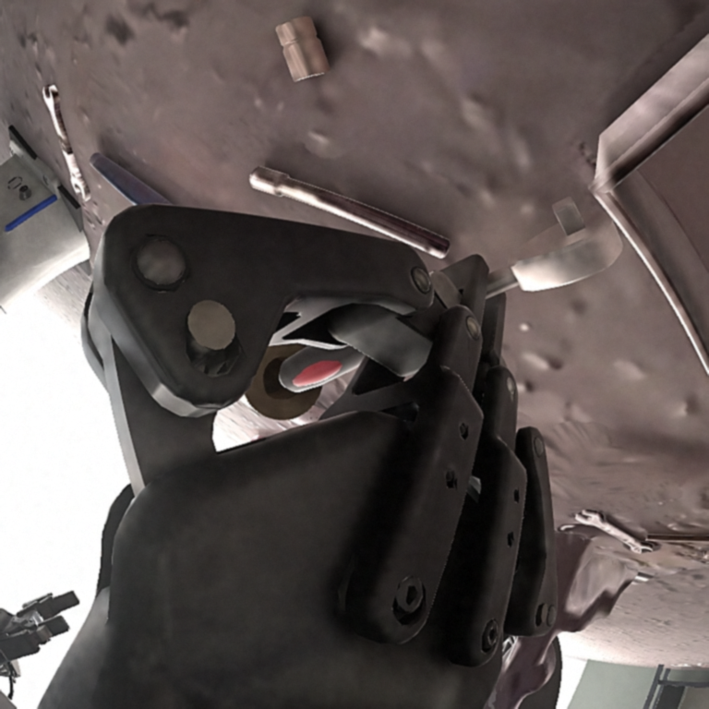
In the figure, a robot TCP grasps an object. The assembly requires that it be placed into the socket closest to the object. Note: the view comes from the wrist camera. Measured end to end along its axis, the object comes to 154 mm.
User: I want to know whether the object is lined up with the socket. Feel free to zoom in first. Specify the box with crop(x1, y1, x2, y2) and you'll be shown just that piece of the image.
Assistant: crop(230, 330, 360, 460)
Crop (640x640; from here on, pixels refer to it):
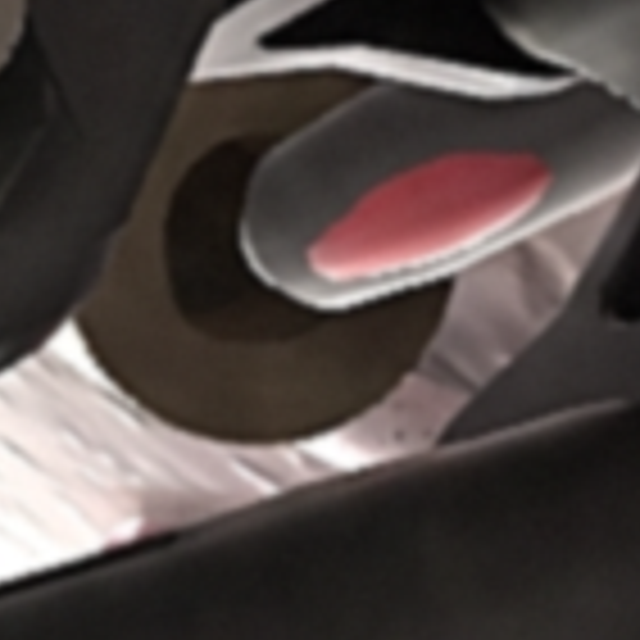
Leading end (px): (280, 240)
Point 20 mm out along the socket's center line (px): (323, 248)
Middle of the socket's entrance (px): (265, 238)
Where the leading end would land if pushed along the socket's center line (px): (266, 238)
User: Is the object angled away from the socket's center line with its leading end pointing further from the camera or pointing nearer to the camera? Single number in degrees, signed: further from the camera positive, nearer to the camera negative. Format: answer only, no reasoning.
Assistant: -15.8
